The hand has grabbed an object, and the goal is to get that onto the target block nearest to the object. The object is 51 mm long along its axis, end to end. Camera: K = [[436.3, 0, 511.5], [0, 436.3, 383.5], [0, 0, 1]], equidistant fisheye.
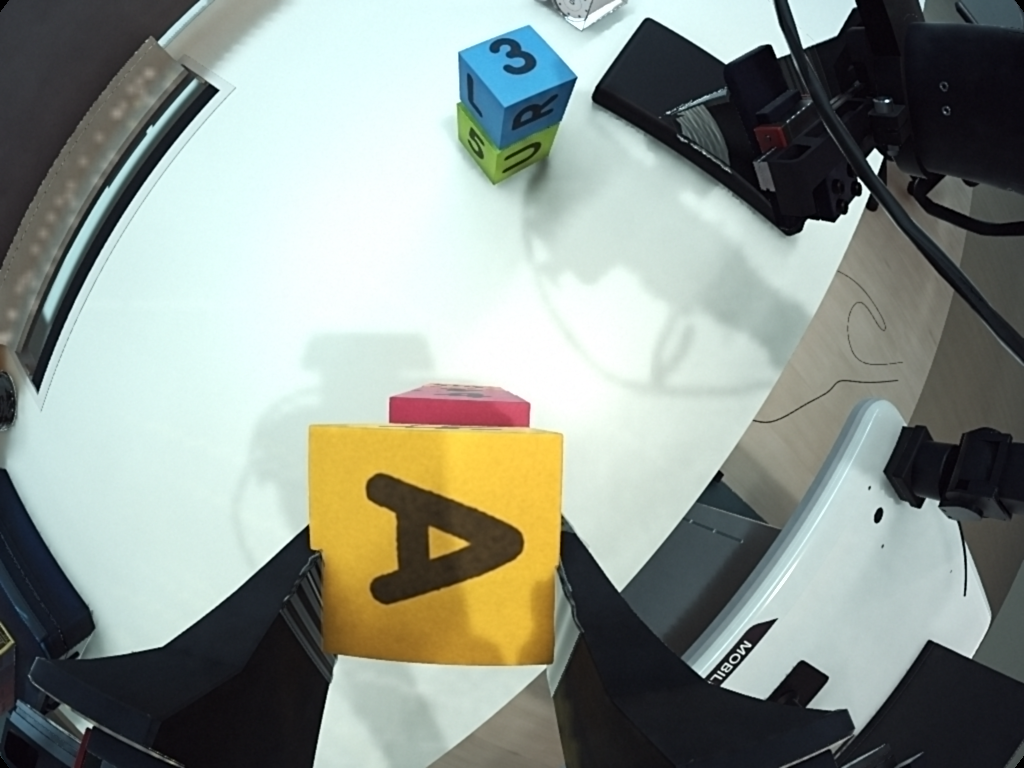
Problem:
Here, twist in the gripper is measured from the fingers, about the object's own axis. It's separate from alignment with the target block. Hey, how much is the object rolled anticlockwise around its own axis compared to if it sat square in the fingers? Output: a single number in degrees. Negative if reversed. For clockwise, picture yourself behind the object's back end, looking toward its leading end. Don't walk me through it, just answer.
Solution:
0

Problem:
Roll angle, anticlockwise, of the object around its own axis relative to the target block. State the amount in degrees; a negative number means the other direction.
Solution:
1

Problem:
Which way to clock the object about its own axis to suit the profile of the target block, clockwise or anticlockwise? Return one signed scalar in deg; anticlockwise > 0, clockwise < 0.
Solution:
-1

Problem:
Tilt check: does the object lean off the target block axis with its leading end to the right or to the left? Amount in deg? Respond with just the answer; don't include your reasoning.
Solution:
1 degree right

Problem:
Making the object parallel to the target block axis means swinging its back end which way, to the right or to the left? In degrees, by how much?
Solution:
1 degree right

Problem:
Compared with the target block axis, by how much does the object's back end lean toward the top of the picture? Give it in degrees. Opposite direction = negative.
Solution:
6

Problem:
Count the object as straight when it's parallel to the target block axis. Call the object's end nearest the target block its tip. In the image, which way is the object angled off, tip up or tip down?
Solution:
Tip down

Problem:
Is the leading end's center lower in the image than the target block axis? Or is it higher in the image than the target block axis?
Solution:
lower

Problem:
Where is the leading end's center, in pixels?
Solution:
(449, 505)

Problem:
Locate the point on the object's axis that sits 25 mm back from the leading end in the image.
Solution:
(442, 525)

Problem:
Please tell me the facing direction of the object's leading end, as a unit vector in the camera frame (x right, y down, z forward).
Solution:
[-0.07, 0.08, 0.99]

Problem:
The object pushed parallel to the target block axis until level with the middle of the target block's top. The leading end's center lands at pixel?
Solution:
(453, 485)
